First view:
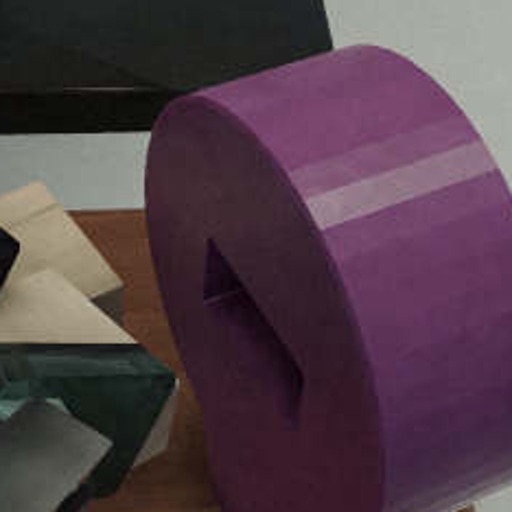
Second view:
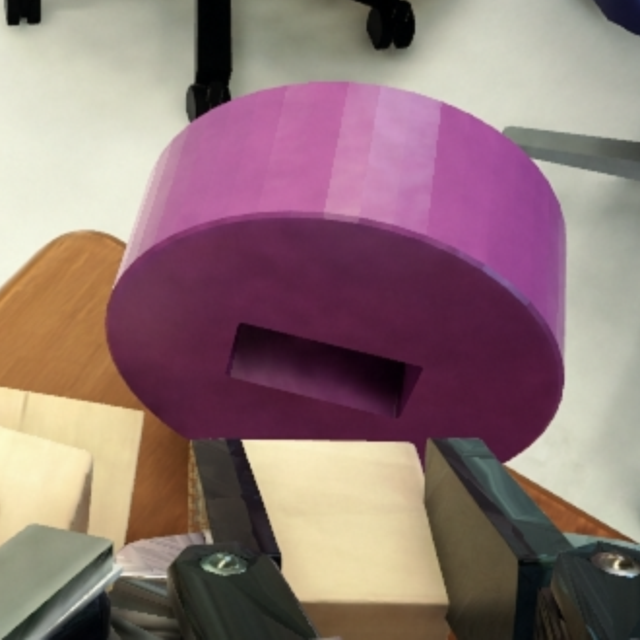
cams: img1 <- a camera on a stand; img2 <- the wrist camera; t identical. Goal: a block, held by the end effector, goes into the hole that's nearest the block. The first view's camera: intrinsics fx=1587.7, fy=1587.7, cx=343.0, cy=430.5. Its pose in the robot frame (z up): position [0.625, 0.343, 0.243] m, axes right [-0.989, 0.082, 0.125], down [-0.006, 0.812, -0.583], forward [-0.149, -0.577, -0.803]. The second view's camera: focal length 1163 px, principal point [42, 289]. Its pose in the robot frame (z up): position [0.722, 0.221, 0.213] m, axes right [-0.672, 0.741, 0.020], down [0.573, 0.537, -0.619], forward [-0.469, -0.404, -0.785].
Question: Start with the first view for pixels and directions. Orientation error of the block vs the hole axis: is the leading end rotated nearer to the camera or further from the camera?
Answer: further

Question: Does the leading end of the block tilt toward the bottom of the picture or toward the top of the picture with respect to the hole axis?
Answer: up

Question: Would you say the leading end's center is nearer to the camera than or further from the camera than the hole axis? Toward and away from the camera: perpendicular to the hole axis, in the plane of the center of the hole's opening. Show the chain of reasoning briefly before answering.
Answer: The first view: leading end at [110, 356], hole at [251, 335]
The second view: leading end at [309, 469], hole at [320, 371]
Let g be the gap along the axis, d the offset away from the first view's camera, and s the offset downward in the first view
s ≈ -4.5 mm
In the first view it looks 20.9 mm out along the axis: 0.93 g + 0.36 d = 20.9
In the second view it looks 1.0 mm across the axis (right is positive): -0.65 d + 0.76 s = 1.0
Solving: g = 25.1 mm, d = -6.8 mm
Answer: nearer

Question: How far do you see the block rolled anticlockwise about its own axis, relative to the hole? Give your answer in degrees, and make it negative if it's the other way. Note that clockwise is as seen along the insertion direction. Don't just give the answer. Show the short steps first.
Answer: Across its leading end, its midline runs from [46, 300] to [176, 415]
Matched to the hole, that would run from [47, 295] to [175, 419]
So it's rolled about 4° anticlockwise
Answer: +4
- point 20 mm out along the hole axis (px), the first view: [138, 377]
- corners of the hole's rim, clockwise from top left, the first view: [208, 234], [305, 375], [294, 437], [202, 300]
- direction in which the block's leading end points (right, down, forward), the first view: [0.67, -0.41, 0.62]
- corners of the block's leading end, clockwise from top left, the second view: [218, 437], [414, 439], [397, 500], [210, 497]
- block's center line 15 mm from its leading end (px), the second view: [324, 549]
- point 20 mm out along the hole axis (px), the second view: [303, 468]
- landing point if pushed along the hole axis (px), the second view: [331, 344]
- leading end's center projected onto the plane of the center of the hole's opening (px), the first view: [255, 303]
